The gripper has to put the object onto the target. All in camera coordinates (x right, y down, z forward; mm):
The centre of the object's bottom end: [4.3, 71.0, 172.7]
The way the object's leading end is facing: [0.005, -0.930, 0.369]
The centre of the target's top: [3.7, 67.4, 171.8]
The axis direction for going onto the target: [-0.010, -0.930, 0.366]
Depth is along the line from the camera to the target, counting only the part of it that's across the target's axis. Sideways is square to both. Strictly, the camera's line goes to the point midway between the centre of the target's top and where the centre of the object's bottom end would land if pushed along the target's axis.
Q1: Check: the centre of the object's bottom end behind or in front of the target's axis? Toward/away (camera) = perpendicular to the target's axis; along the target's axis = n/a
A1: Behind
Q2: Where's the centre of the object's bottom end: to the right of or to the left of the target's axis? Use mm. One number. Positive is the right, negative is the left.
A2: +0.5
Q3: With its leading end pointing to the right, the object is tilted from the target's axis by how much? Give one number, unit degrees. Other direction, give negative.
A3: +1
